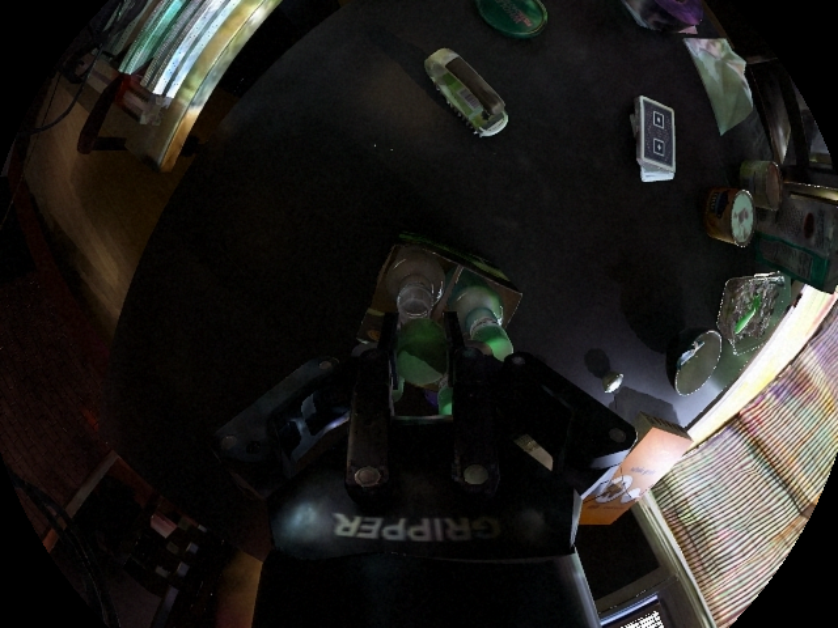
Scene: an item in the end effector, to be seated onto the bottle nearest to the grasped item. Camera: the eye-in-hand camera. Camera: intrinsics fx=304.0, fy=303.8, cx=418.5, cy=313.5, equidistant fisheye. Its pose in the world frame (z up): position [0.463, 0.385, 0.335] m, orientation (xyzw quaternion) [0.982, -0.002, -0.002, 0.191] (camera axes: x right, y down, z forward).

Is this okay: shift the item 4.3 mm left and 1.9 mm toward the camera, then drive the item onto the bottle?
No. Swing the item's rear end 4° toward the camera, pivoting on its leading end. Then make that move, and push it straight on.
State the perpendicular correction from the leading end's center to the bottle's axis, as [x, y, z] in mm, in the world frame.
[-4.3, 2.0, 0.0]
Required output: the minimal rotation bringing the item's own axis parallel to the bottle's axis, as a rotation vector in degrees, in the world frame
[-4, 0, 0]
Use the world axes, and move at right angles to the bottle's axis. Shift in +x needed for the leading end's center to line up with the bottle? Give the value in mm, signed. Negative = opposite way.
-4.3
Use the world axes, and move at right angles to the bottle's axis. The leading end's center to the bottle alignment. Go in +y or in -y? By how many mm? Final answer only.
2.0 mm +y
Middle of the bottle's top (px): [414, 313]
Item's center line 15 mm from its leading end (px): [421, 354]
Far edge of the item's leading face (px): [421, 358]
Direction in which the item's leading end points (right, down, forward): [0.00, -0.44, 0.90]
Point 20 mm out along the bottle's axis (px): [413, 327]
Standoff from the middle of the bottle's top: 29.4 mm
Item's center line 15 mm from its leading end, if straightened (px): [421, 352]
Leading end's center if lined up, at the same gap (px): [413, 335]
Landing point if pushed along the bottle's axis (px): [421, 316]
